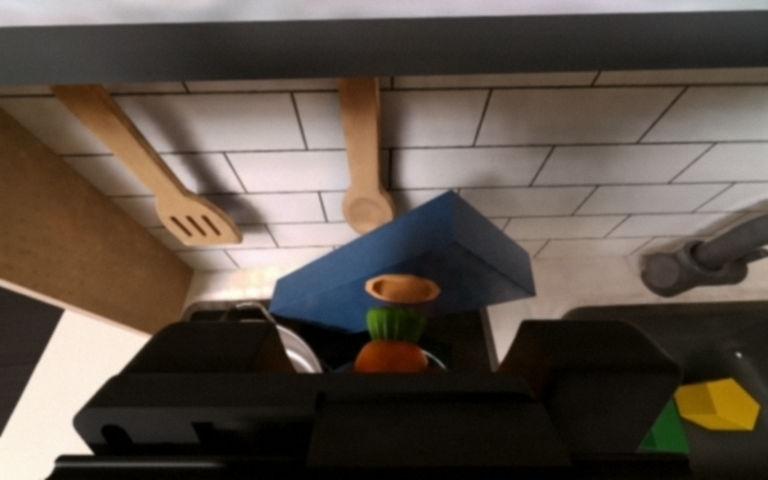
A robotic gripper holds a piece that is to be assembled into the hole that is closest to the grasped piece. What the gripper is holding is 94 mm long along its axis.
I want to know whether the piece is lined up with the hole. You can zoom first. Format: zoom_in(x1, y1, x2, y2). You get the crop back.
zoom_in(340, 260, 480, 400)
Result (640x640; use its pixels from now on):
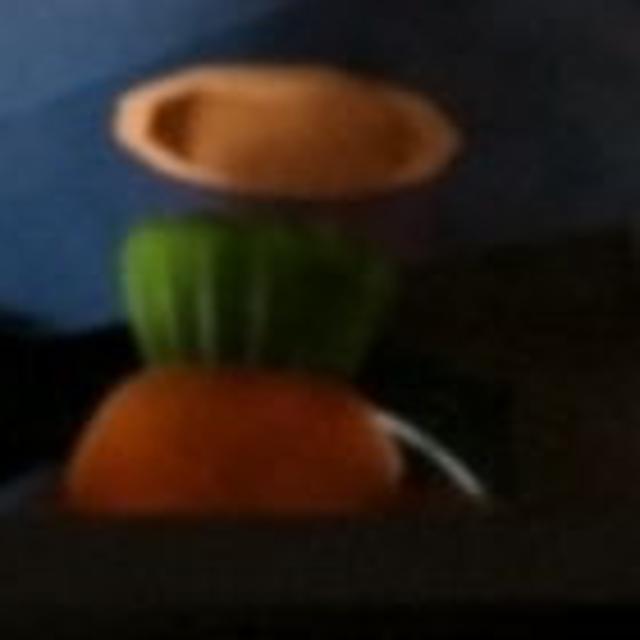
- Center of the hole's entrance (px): (284, 137)
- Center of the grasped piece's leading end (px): (260, 215)
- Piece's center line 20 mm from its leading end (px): (246, 396)
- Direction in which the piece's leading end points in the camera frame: [0.09, -0.90, 0.43]
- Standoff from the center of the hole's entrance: 10 mm
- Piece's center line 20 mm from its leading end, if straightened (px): (249, 393)
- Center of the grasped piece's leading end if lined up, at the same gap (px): (279, 220)
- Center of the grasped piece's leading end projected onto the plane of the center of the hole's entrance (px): (265, 132)

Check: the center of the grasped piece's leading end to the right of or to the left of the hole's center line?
Left

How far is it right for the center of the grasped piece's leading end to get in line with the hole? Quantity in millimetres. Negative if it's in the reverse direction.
2

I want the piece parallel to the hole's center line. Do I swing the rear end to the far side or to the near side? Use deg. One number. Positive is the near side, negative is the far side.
5

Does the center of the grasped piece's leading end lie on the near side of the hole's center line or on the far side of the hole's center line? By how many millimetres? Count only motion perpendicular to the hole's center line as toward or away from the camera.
1 mm to the near side
